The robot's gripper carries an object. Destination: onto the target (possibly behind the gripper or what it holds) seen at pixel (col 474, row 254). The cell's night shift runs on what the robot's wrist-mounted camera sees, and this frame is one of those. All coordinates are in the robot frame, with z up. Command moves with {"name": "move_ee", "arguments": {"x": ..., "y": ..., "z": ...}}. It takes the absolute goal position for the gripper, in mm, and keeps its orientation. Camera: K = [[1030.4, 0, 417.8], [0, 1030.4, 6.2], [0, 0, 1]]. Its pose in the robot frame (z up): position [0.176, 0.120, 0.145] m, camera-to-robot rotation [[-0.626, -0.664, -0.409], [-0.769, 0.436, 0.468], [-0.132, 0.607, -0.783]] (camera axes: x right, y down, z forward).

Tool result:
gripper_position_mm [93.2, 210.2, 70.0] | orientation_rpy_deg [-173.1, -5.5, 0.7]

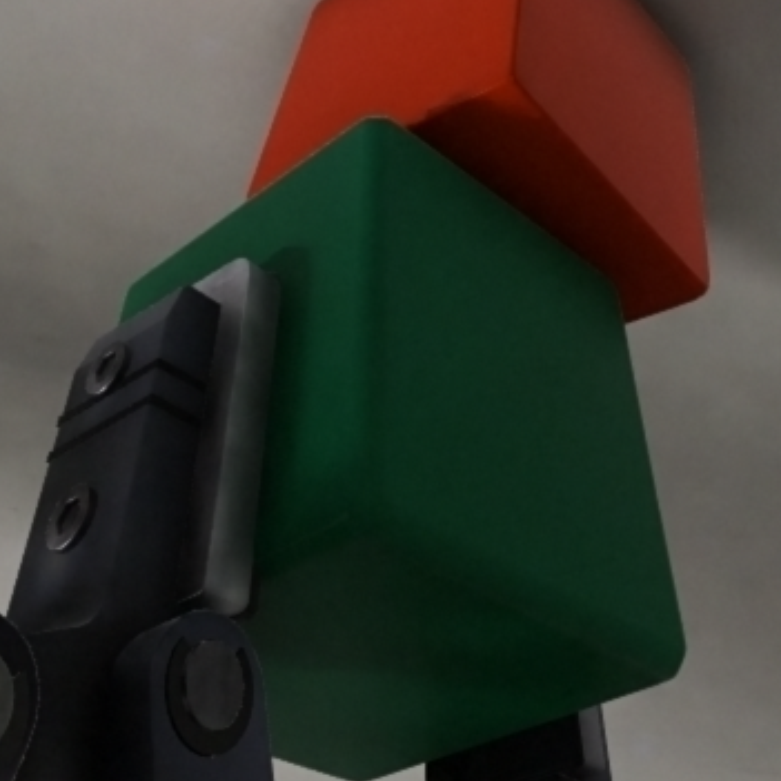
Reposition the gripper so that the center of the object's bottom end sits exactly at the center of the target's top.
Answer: {"name": "move_ee", "arguments": {"x": 85.9, "y": 198.3, "z": 64.9}}
